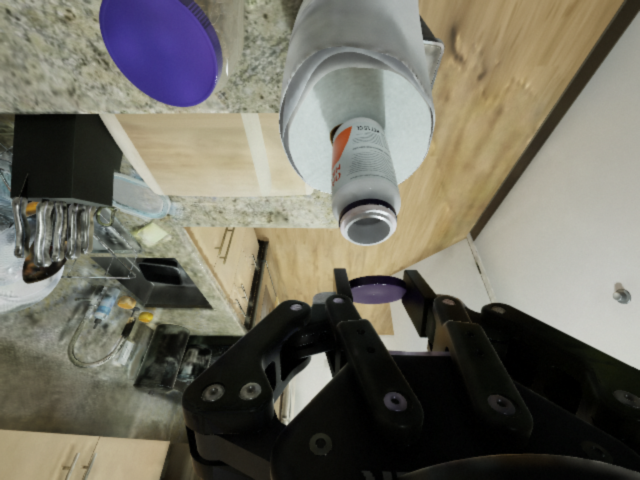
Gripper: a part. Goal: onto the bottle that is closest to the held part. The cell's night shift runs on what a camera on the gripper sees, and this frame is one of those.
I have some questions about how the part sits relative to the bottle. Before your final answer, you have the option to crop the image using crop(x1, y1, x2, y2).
crop(310, 180, 440, 310)
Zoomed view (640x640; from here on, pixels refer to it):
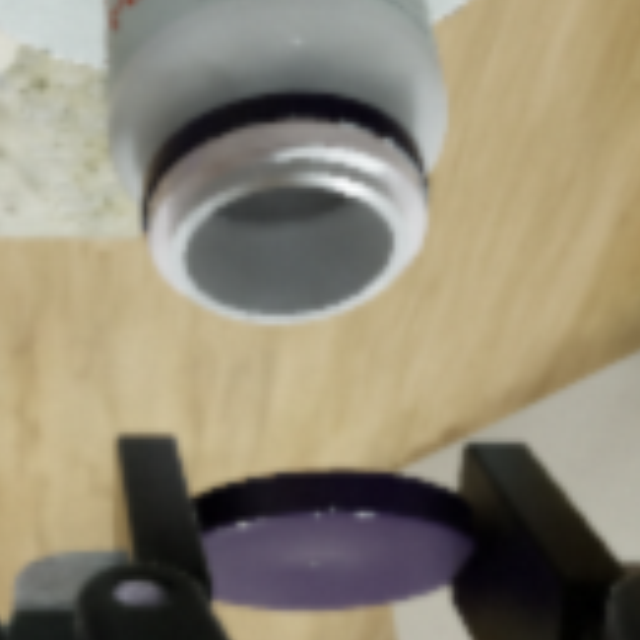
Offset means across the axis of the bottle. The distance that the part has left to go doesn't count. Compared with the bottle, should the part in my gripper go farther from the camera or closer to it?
It should go closer to the camera.
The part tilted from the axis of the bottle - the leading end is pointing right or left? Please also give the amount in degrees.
1.5 deg right
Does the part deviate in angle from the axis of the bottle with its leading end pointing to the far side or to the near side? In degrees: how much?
7.8 deg to the near side
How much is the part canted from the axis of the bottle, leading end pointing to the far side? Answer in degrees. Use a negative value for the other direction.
-7.8
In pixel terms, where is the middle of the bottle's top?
[288, 256]
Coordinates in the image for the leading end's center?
[316, 528]
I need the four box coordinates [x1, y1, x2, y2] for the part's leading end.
[162, 468, 476, 576]
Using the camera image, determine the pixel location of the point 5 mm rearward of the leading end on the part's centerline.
[319, 567]
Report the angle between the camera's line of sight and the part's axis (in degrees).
70.1
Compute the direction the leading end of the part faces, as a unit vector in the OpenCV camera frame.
[0.02, -0.87, 0.50]
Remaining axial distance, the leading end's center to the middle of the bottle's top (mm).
36.7 mm
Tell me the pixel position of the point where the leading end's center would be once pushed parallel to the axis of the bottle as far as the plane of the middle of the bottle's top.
[290, 292]
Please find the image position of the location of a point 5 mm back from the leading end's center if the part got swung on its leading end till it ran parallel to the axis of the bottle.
[320, 565]
